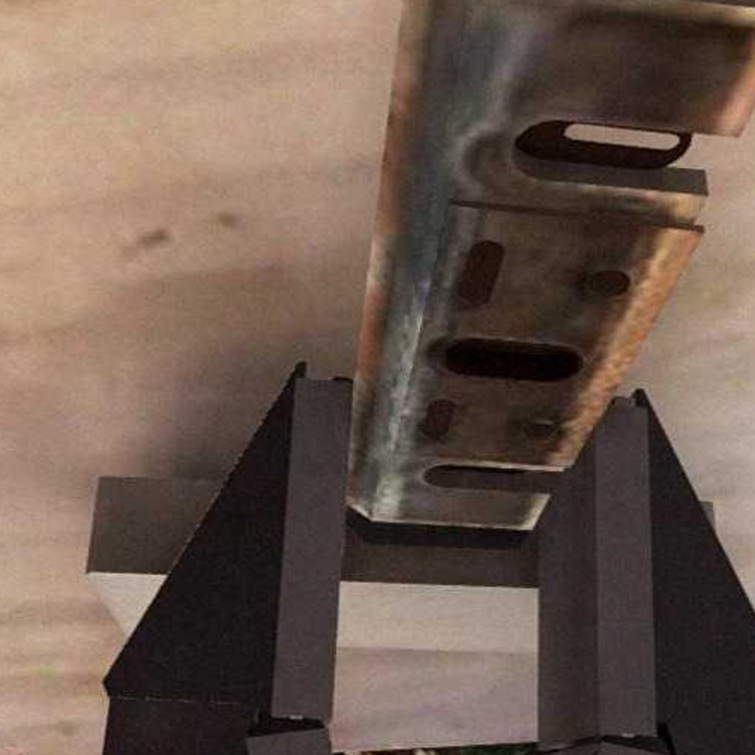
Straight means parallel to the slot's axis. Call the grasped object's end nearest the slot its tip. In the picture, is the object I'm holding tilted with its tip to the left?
Yes
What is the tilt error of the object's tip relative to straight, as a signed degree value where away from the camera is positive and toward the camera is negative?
-3°
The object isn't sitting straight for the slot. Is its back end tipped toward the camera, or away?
Away
